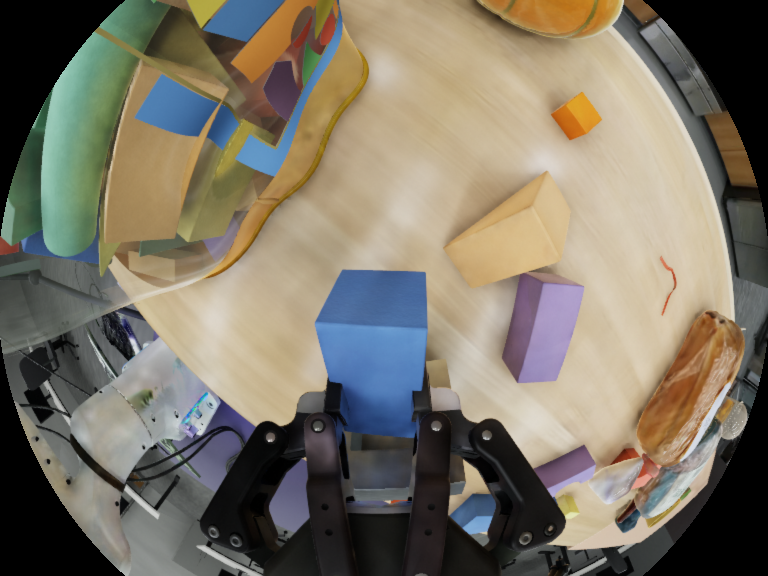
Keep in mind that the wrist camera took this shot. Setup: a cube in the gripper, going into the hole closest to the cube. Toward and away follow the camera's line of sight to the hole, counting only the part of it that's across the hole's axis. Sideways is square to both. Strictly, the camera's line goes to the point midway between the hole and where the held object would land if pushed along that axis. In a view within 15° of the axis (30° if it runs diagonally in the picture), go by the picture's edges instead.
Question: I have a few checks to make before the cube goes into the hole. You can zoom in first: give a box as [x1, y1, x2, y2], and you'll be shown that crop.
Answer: [270, 290, 520, 540]
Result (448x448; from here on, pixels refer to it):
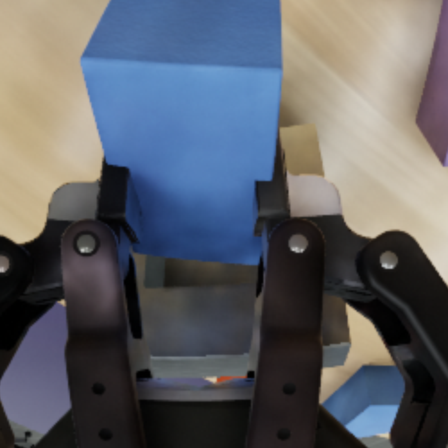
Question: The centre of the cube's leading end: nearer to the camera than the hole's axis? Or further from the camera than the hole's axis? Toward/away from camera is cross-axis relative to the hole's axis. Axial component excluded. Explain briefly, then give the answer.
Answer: Leading end at (203, 208), hole at (207, 227)
Gap along the axis ≈ 17.5 mm
Pushed straight in, it lands at (213, 231)
Its miss has a component of 5.7 px nearer to the camera
Scale that way ≈ 2.51 px/mm
Offset = 5.7 / 2.51 = 2.3 mm
=> nearer
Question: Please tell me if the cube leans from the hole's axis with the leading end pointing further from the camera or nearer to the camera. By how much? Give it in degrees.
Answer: nearer, 1 degree
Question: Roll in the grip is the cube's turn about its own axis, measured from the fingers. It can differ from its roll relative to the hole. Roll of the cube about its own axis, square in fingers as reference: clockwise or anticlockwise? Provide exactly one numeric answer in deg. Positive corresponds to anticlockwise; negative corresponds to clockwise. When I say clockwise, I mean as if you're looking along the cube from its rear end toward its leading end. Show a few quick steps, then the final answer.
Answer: Across its leading end, its midline runs from (145, 202) to (263, 211)
Square in the fingers, that would run from (144, 208) to (263, 205)
So it's rolled about 7° clockwise
=> -7
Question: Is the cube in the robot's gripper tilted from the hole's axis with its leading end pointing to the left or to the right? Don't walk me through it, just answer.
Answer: left
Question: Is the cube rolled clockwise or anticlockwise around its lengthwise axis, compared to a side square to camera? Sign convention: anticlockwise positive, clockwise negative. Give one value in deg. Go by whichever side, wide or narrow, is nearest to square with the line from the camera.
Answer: -10
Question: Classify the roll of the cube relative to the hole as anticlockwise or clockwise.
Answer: clockwise
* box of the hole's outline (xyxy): [143, 168, 274, 288]
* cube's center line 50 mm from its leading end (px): (195, 93)
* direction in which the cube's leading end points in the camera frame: [0.04, 0.85, 0.52]
